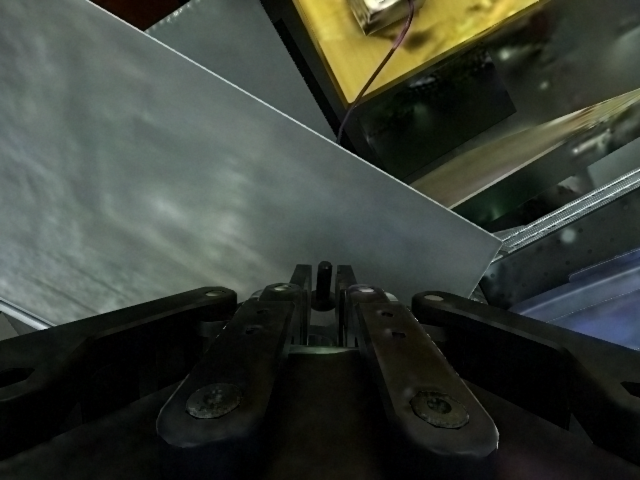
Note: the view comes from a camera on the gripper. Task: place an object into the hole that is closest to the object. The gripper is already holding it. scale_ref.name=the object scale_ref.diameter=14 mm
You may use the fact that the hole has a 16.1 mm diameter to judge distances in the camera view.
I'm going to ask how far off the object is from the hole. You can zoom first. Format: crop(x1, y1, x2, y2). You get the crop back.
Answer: crop(250, 210, 420, 380)
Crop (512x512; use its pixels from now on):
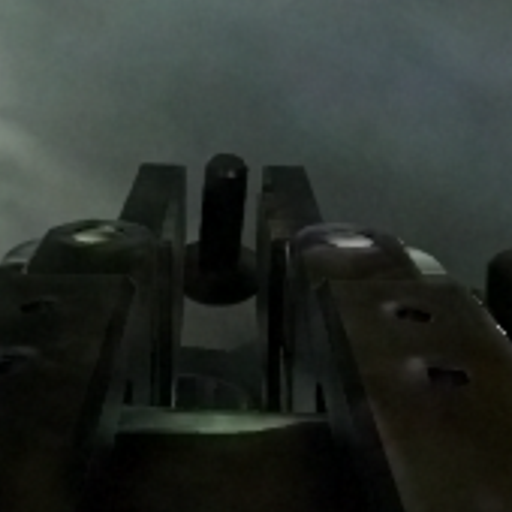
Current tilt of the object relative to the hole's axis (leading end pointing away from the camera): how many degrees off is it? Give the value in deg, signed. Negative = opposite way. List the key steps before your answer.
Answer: If it were straight, the object would be seen about 71° from end-on
It's seen about 53° from end-on
Its back end leans 71 - 53 = 18° nearer to the camera, so its leading end points further from the camera
So: 18
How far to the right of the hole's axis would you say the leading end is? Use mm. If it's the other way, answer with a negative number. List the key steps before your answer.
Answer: Leading end at [215, 291], hole at [192, 400]
Gap along the axis ≈ 16.9 mm
Pushed straight in, it lands at [207, 401]
Its miss has a component of 15.8 px to the right
Scale that way ≈ 6.75 px/mm
Offset = 15.8 / 6.75 = 2.3 mm
So: 2.3
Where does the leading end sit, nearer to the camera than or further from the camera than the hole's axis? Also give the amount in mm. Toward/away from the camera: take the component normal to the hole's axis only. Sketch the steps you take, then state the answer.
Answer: Leading end at [215, 291], hole at [192, 400]
Gap along the axis ≈ 16.9 mm
Pushed straight in, it lands at [207, 401]
Its miss has a component of 0.5 px further from the camera
Scale that way ≈ 3.01 px/mm
Offset = 0.5 / 3.01 = 0.2 mm
So: Further, 0.2 mm
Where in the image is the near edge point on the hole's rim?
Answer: [189, 426]
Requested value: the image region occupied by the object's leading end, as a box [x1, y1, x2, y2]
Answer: [177, 268, 254, 316]
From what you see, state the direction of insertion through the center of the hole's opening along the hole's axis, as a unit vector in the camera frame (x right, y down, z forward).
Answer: [-0.07, 0.99, 0.11]
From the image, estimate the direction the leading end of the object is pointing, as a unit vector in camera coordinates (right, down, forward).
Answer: [-0.06, 0.91, 0.41]
